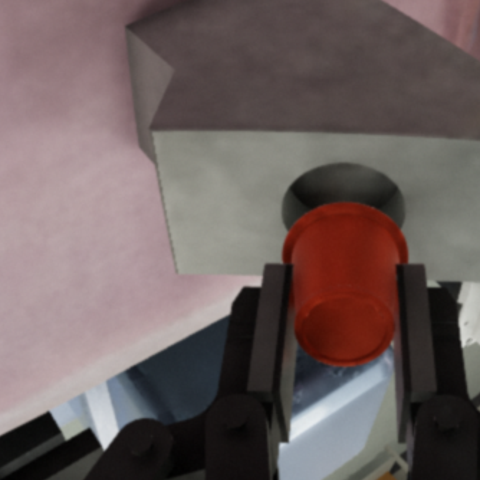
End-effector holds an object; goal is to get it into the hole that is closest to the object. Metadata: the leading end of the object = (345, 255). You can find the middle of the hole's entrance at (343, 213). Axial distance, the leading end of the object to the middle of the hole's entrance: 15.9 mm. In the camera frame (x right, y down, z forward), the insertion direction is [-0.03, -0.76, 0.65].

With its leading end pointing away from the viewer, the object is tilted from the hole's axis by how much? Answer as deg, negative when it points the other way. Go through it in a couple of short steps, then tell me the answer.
Leading end at (345, 255)
20 mm back along its center line: (344, 305)
If it were straight, that would be at (344, 317)
The difference has a component of 10.2 px toward the viewer
At about 2.93 px/mm, that's 10.2 / 2.93 = 3.5 mm
Its back end leans asin(3.5 / 20) = 10° that way, so its leading end points away from the viewer
Final answer: 10
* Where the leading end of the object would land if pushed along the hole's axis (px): (345, 213)
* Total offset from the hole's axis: 0.6 mm
